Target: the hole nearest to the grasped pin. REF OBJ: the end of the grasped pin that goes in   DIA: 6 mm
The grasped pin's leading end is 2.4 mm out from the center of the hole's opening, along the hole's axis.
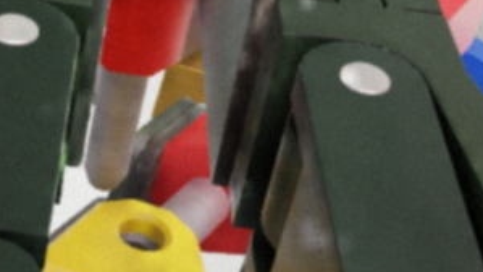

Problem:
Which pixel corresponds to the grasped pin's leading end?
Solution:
[103, 178]
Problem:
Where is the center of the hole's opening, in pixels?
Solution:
[143, 232]
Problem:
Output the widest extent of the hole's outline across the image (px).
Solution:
49
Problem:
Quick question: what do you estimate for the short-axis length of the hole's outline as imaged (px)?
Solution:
30
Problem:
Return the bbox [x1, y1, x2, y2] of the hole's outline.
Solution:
[119, 216, 166, 248]
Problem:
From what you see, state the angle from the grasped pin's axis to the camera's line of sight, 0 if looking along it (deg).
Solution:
41
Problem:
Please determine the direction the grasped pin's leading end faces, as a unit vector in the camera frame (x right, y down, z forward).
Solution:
[-0.12, 0.70, 0.70]
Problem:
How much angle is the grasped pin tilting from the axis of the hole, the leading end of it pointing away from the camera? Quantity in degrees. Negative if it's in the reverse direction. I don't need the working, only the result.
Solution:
14
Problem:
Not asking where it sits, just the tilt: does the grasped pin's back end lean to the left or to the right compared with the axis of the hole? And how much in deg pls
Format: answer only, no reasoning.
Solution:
3° left
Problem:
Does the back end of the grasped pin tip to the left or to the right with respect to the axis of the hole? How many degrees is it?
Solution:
3° left
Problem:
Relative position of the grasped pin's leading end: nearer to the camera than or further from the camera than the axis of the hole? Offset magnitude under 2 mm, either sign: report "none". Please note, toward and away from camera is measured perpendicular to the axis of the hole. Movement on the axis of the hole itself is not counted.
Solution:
Further
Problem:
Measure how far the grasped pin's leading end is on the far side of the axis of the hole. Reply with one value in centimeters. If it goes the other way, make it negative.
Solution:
0.55
